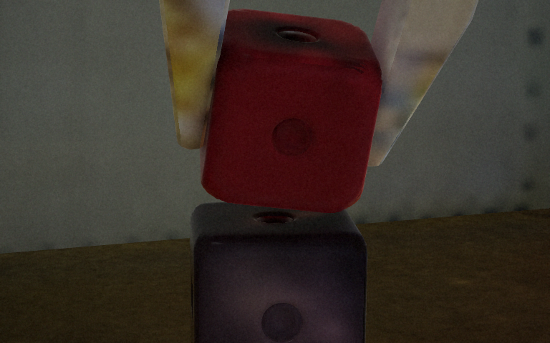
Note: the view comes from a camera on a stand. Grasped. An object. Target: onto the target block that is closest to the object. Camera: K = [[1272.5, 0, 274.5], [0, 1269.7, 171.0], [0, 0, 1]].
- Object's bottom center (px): [274, 179]
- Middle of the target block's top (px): [273, 215]
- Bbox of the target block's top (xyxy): [192, 196, 363, 238]
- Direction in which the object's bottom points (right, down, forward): [-0.14, 0.91, 0.39]
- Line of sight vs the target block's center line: 76 deg
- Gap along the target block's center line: 7.5 mm
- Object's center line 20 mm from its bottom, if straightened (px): [273, 87]
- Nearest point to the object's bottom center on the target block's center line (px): [273, 181]
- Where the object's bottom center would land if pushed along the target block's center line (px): [274, 213]
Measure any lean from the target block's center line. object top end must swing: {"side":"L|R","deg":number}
{"side":"L","deg":9}
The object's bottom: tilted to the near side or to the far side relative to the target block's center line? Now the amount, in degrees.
12 deg to the far side
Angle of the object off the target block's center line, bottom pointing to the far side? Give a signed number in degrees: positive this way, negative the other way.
12
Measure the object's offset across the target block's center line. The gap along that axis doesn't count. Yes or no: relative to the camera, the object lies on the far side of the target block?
Yes
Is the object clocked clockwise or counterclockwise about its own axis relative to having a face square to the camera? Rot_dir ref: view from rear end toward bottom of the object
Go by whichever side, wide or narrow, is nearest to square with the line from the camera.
Counterclockwise
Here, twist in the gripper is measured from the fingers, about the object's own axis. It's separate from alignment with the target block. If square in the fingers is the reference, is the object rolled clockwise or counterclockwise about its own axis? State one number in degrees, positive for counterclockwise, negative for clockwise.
-1
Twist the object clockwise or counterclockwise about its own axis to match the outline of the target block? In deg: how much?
1 deg counterclockwise
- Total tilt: 15 deg
